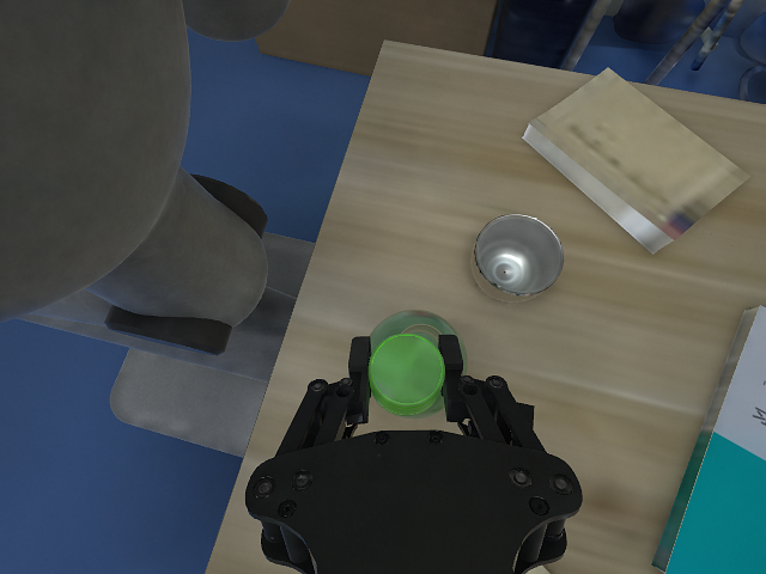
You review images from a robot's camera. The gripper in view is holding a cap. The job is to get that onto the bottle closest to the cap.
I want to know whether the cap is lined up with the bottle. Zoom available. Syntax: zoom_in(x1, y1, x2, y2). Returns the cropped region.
zoom_in(290, 300, 500, 510)
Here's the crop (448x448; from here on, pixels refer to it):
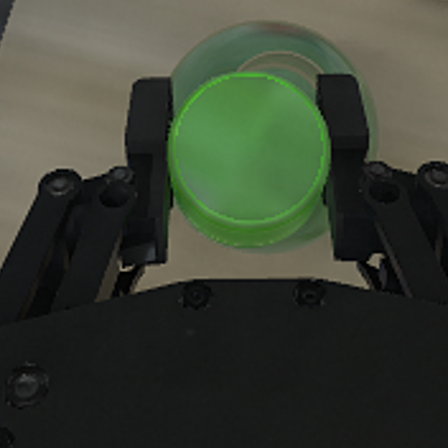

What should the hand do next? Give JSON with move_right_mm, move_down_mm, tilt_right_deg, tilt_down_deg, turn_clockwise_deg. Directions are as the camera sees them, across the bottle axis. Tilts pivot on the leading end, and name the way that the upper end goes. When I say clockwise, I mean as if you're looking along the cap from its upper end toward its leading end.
{"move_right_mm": 7.9, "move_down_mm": -15.1, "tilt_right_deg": 1, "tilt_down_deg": 9, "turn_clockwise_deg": 0}

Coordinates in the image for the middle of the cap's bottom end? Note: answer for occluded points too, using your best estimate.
[246, 169]

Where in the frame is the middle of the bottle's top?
[280, 105]

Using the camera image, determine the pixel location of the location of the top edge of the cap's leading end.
[245, 95]

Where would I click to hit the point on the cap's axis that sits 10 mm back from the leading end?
[246, 155]

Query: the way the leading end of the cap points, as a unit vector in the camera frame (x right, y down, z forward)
[0.05, 0.45, 0.89]

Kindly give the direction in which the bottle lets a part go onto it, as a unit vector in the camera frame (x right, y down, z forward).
[0.04, 0.30, 0.95]

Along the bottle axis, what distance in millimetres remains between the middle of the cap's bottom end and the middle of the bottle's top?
Can't tell exactly from nearly end-on: roughly 4 to 25 mm. A look from the side would help.

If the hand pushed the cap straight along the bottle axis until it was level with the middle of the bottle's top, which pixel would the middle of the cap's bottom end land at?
[245, 175]
